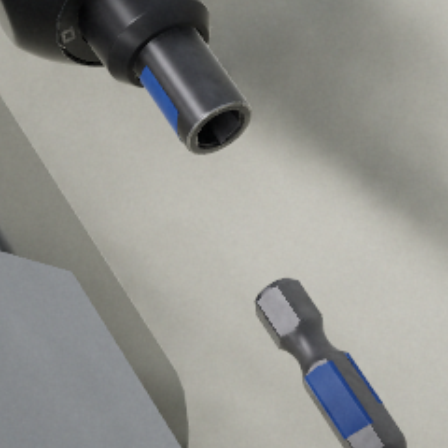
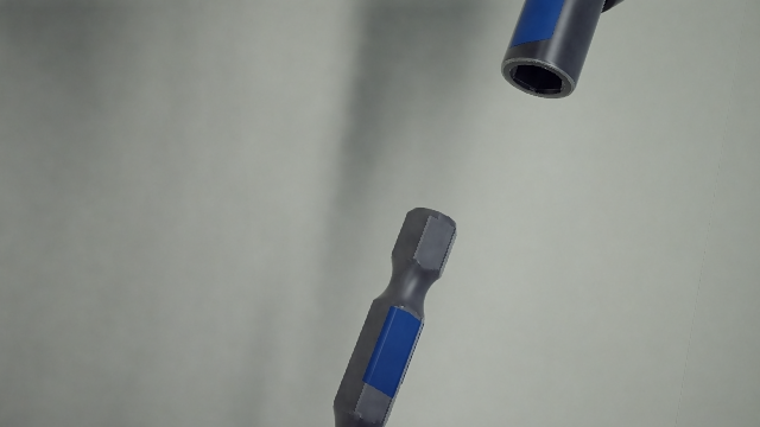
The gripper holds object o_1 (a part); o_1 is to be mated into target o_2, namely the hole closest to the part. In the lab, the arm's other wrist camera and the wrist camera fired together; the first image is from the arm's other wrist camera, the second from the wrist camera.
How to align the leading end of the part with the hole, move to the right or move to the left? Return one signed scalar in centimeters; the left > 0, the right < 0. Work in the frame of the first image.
-0.62
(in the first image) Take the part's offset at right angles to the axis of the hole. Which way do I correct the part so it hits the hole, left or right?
right
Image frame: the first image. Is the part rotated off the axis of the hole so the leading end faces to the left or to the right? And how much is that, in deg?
0 degrees
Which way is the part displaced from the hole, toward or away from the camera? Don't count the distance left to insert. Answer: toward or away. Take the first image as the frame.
away
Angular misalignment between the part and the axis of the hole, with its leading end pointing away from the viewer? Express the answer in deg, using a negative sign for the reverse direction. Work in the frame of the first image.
-1
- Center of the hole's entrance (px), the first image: (220, 129)
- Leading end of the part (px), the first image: (272, 290)
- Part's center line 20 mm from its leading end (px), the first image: (357, 417)
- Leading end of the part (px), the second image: (435, 215)
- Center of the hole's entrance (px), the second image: (536, 79)
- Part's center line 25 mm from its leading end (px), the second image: (361, 409)
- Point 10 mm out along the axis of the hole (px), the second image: (513, 146)
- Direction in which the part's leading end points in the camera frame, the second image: [0.36, -0.91, 0.22]
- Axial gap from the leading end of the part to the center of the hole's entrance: 2.27 cm
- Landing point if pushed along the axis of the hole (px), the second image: (493, 58)
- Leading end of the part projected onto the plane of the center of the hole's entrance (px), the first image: (186, 161)
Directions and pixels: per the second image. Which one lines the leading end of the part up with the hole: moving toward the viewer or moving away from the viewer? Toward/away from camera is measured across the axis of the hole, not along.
Away
